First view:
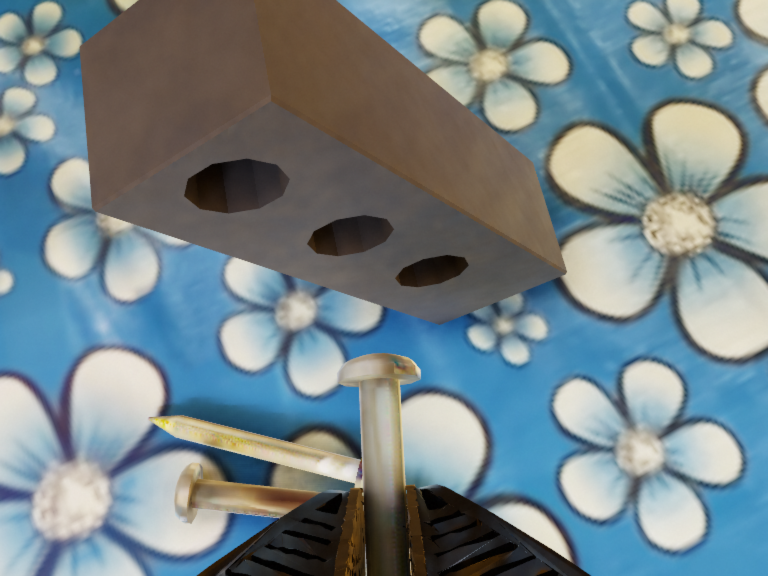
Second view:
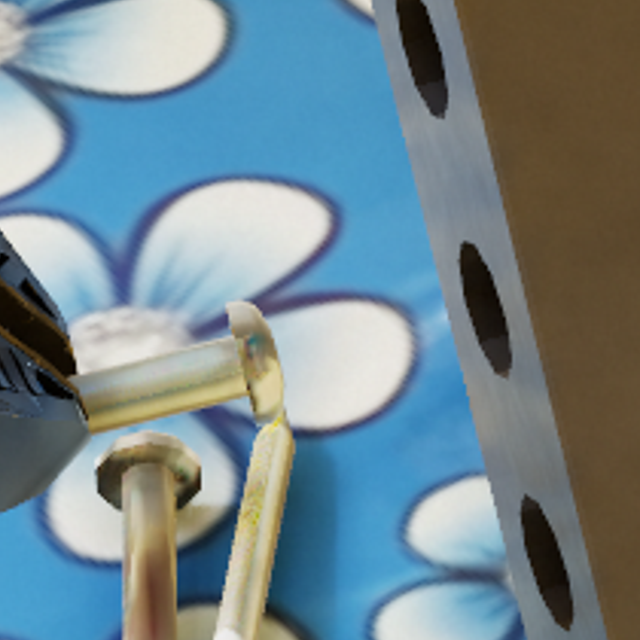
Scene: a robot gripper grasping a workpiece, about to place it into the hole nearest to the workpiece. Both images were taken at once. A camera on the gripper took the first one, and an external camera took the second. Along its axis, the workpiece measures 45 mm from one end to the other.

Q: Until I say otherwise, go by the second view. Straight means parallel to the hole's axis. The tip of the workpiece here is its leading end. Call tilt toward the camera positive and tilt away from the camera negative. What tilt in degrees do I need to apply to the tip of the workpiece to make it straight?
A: -10.0°

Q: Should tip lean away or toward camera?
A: away

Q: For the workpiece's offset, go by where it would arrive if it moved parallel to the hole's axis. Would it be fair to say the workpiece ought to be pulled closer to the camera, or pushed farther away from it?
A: pushed

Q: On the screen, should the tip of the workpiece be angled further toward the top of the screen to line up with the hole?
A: Yes

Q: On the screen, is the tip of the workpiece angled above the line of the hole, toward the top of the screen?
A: No

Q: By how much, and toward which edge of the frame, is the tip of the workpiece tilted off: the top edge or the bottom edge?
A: 2.3° toward the bottom edge

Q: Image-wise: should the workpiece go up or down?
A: Down
